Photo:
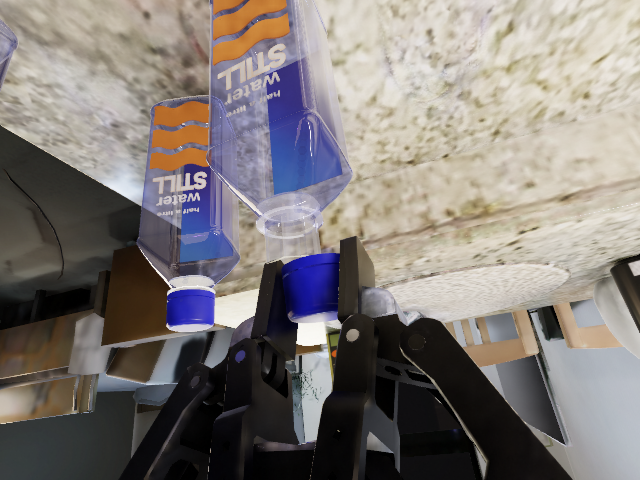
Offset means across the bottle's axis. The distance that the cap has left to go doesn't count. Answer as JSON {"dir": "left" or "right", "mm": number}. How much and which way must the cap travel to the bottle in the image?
{"dir": "left", "mm": 10.4}
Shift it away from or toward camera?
Away
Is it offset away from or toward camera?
Toward
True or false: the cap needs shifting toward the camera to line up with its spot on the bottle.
False
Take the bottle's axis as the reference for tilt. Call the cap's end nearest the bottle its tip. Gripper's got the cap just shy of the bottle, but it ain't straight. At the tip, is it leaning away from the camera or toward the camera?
Toward
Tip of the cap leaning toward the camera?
Yes
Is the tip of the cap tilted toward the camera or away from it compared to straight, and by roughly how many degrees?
Toward the camera, 3.0°
